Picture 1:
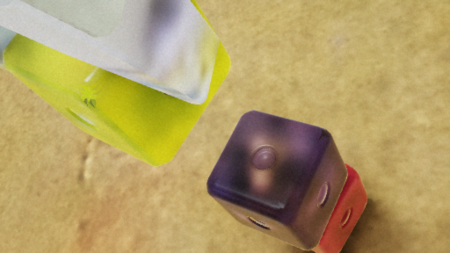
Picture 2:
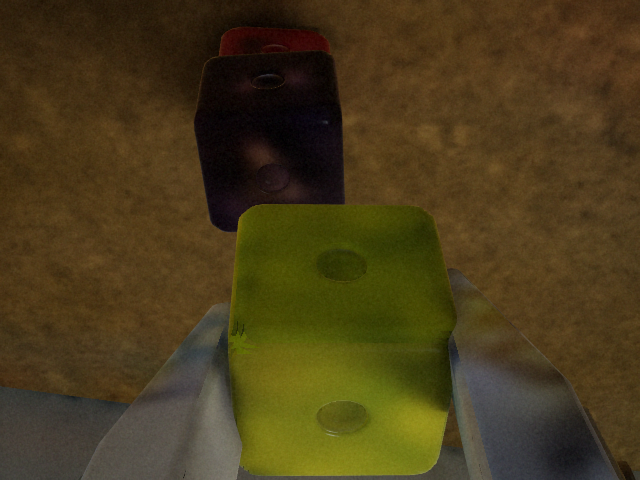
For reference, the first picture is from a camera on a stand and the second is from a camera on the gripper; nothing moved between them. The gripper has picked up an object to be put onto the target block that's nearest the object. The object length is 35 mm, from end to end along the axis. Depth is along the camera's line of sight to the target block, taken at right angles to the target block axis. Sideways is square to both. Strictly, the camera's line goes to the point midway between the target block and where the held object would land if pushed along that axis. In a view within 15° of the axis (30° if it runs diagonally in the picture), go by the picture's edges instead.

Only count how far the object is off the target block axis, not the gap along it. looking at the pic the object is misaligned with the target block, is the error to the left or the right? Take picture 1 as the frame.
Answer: to the left
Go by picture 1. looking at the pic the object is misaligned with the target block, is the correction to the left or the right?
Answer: to the right
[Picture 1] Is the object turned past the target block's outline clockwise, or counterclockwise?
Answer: clockwise
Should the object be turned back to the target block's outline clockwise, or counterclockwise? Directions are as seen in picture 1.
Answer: counterclockwise
